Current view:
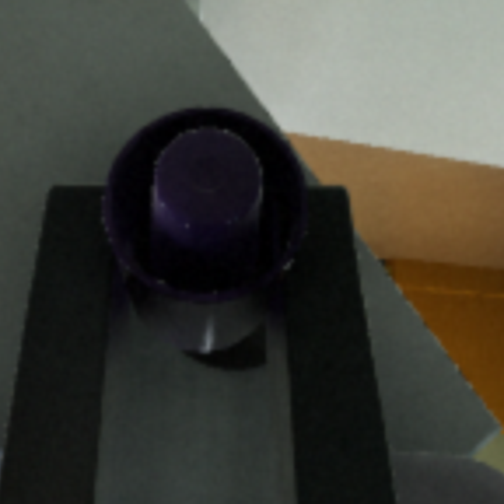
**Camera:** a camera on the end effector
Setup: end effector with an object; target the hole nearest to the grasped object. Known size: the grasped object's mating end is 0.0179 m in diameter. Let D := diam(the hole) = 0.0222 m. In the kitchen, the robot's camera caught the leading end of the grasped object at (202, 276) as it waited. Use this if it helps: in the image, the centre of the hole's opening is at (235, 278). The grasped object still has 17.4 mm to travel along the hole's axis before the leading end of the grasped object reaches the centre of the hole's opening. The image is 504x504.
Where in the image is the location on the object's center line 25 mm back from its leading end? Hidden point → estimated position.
(207, 193)

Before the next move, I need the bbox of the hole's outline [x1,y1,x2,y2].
[148, 192, 320, 370]

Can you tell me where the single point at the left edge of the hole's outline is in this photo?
(148, 277)

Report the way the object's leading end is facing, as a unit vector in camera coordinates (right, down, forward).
[-0.07, 0.53, 0.84]

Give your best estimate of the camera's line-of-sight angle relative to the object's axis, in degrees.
17°

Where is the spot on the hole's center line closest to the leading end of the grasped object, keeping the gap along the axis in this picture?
(240, 253)

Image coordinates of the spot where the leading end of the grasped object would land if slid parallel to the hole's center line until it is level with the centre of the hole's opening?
(201, 298)

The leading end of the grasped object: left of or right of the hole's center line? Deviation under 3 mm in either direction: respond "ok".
Left

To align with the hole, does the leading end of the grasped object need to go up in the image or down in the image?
Up

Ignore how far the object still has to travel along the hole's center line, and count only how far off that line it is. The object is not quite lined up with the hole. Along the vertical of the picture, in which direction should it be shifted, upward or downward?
Upward

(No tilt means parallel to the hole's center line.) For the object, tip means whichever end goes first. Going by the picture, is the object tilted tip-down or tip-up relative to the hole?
tip-down

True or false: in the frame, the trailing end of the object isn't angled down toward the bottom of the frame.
True

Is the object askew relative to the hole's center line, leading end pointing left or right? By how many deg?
Left, 1°
